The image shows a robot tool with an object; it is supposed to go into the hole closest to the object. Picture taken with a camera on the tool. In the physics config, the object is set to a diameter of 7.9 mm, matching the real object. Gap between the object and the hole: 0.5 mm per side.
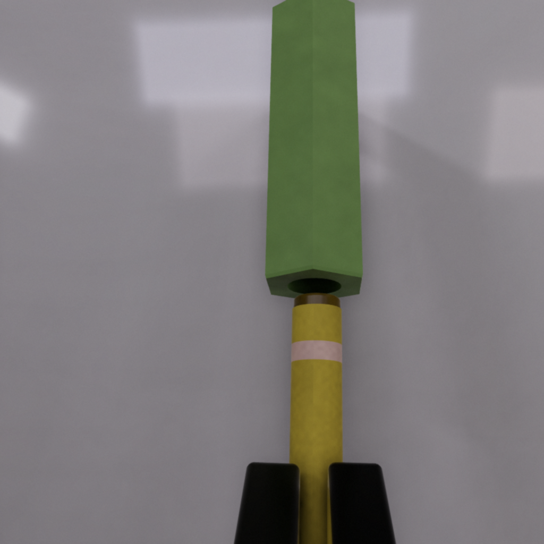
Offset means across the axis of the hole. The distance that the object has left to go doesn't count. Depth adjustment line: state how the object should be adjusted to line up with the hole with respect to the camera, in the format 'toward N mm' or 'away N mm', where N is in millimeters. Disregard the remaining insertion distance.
away 2.2 mm

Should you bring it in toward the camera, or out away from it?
Out away from it
